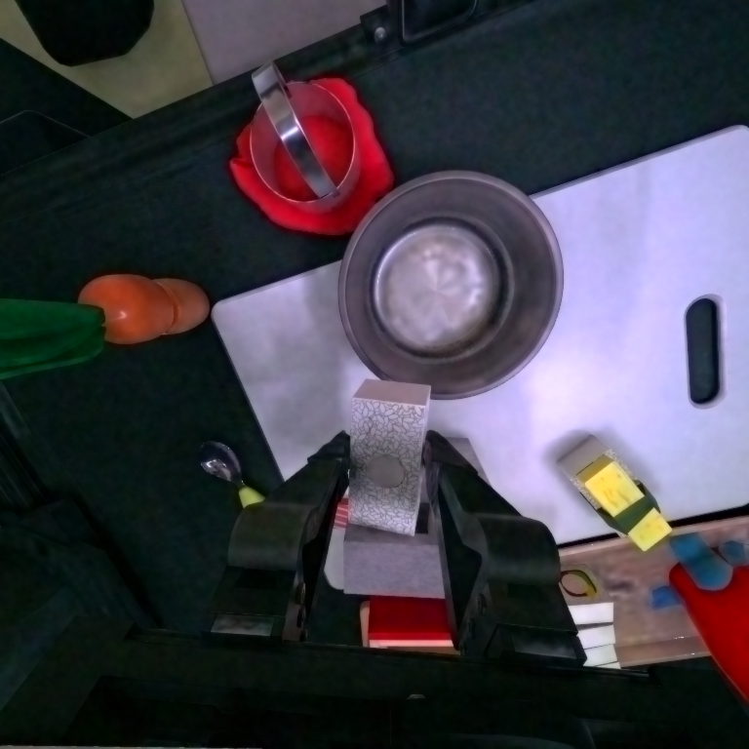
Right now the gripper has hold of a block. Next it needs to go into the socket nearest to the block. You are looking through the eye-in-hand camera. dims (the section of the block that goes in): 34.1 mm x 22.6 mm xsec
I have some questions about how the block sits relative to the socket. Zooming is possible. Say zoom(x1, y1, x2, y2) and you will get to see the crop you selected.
zoom(280, 330, 540, 590)
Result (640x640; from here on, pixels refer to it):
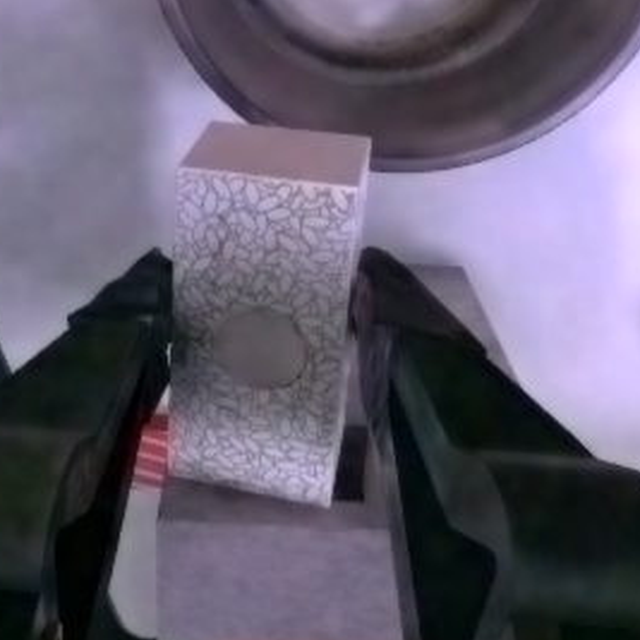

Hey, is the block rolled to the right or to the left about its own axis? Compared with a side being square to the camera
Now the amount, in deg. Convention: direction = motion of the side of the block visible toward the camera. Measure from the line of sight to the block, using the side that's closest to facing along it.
Left, 11 degrees

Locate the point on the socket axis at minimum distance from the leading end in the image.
[292, 453]

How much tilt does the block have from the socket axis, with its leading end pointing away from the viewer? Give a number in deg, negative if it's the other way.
5

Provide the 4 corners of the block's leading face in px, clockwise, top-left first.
[196, 401], [343, 428], [329, 509], [165, 475]

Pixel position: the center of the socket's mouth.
[292, 458]

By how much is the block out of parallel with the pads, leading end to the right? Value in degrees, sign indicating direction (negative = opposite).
3

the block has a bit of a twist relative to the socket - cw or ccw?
cw

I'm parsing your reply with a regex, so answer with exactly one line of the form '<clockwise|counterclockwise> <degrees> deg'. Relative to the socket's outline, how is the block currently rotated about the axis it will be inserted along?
clockwise 12 deg

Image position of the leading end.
[257, 451]

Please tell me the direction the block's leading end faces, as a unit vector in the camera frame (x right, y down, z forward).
[-0.02, 0.93, 0.37]

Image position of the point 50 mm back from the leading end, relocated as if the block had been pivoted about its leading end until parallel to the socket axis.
[265, 236]

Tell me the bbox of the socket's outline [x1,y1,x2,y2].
[207, 419, 382, 503]

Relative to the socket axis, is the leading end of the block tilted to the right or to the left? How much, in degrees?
0 degrees

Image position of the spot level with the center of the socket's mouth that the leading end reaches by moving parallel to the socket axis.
[257, 456]

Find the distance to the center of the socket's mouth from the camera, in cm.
19.0 cm

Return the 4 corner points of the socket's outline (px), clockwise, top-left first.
[214, 419], [368, 425], [382, 503], [207, 495]

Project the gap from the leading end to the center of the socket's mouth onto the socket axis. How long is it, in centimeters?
0.13 cm

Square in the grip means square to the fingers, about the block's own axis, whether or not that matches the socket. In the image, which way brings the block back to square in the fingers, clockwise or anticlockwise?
anticlockwise

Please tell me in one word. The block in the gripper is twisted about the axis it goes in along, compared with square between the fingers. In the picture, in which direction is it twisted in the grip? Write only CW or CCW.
CW
